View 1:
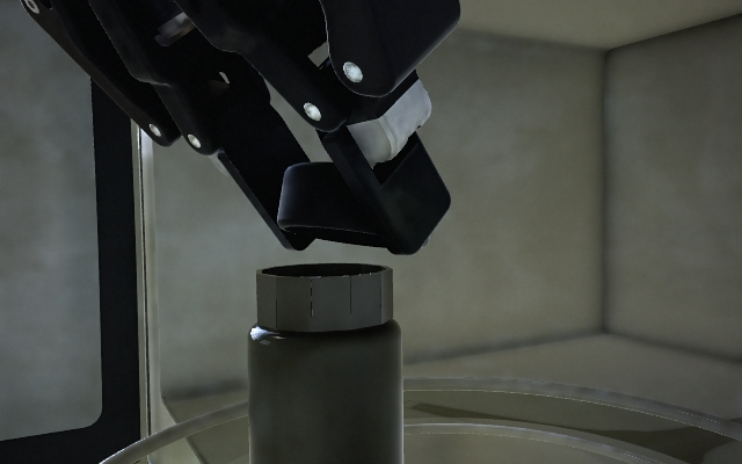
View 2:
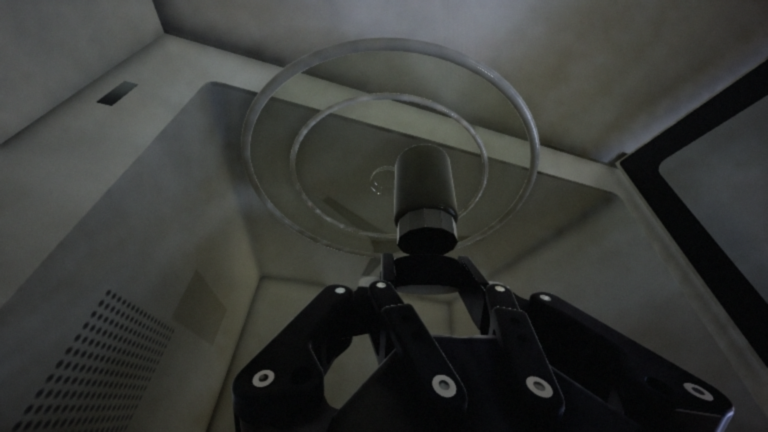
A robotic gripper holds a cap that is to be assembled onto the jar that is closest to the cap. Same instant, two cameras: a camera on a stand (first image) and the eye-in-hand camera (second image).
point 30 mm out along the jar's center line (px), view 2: (430, 290)
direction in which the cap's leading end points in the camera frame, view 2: [0.03, -0.91, 0.41]
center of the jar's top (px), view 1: (323, 269)
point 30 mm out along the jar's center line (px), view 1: (321, 158)
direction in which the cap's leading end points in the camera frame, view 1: [-0.13, 0.99, -0.11]
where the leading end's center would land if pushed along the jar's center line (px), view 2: (424, 251)

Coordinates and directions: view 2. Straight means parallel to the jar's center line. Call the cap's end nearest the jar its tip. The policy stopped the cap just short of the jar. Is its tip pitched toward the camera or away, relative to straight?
Its tip is pitched toward the camera.

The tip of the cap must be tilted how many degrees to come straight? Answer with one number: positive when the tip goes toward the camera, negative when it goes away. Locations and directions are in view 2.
-12°
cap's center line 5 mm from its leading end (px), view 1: (354, 221)
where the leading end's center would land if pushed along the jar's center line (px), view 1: (352, 266)
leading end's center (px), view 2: (424, 262)
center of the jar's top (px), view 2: (427, 243)

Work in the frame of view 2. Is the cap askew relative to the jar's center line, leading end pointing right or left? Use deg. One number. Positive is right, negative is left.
1

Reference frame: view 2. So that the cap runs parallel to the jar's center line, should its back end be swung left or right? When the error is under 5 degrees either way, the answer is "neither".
neither
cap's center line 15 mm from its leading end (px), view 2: (425, 286)
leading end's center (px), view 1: (352, 238)

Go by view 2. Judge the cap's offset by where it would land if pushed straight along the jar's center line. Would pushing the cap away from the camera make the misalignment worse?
Yes

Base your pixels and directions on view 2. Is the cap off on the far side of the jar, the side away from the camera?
Yes
